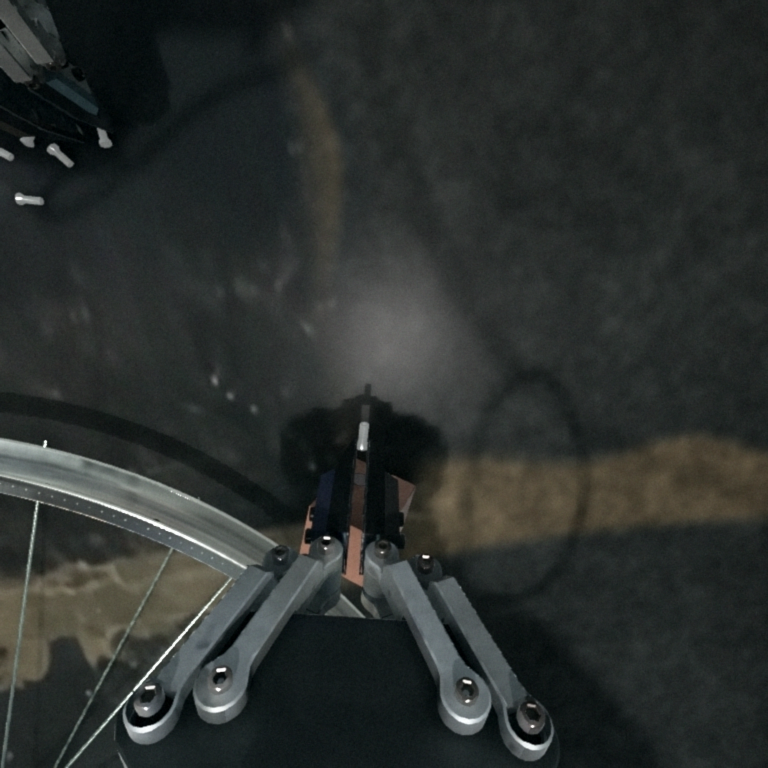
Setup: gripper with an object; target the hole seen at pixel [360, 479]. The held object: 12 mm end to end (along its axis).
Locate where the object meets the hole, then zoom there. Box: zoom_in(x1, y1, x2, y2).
zoom_in(290, 380, 430, 520)
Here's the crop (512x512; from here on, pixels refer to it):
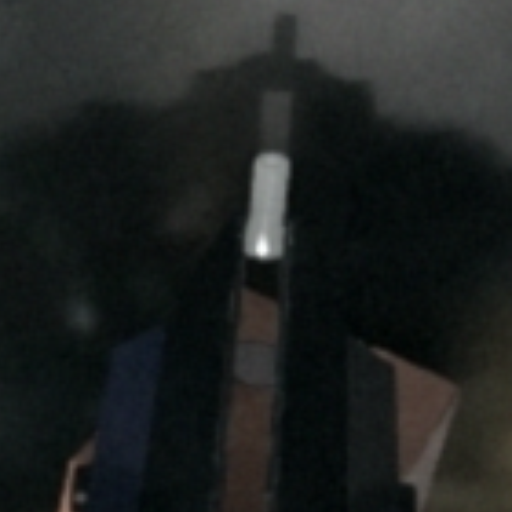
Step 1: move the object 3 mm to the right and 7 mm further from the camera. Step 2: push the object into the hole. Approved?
No. Swing the object's rear end 7.2 degrees to the right, pivoting on its leading end. Then make that move, and slide it straight in.
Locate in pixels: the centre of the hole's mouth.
[257, 364]
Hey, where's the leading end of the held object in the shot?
[263, 250]
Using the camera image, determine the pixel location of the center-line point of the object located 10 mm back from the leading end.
[270, 177]
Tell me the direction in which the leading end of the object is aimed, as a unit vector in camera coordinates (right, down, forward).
[-0.11, 0.91, 0.40]
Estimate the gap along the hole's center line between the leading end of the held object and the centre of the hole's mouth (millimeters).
22 mm
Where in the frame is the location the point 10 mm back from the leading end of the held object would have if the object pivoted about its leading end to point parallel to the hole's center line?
[280, 181]
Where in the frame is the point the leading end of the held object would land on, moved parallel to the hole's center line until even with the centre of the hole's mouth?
[226, 393]
